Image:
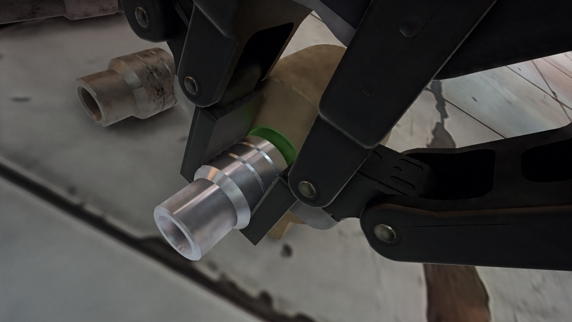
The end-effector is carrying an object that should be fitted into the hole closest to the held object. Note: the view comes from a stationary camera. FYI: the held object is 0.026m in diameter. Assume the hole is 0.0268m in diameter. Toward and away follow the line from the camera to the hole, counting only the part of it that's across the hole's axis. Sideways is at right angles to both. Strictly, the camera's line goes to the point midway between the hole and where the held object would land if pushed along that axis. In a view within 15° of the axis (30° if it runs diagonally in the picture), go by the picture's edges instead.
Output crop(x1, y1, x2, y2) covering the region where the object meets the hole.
crop(150, 60, 340, 250)
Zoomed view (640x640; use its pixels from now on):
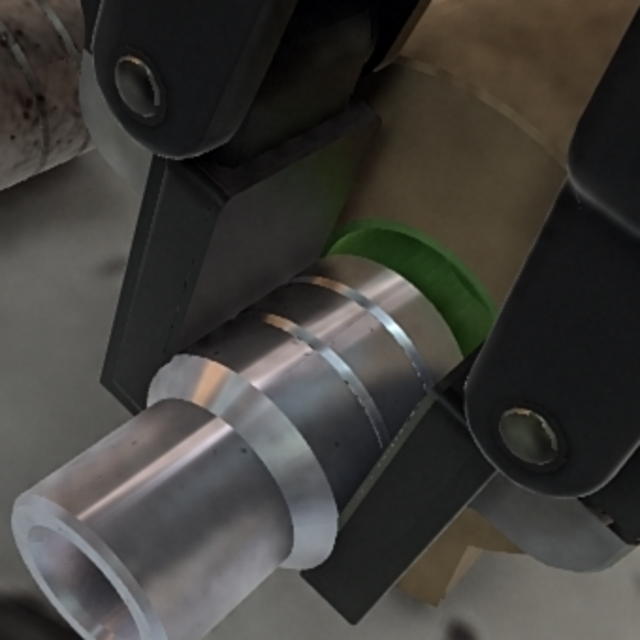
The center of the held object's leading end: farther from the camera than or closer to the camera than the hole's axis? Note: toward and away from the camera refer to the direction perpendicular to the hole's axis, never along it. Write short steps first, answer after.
Leading end at (381, 352), hole at (407, 334)
Gap along the axis ≈ 2.5 mm
Pushed straight in, it lands at (394, 341)
Its miss has a component of 15.2 px farther from the camera
Scale that way ≈ 5.43 px/mm
Offset = 15.2 / 5.43 = 2.8 mm
=> farther
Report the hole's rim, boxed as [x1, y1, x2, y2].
[319, 228, 506, 430]
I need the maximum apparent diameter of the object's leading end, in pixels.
223
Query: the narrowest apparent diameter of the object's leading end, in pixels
137
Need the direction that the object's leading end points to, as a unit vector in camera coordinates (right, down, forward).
[0.56, -0.49, 0.67]
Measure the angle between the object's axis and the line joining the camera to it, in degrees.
52
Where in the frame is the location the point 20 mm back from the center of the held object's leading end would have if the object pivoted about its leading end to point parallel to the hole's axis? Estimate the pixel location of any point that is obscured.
(262, 449)
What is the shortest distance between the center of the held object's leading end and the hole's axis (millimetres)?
2.8
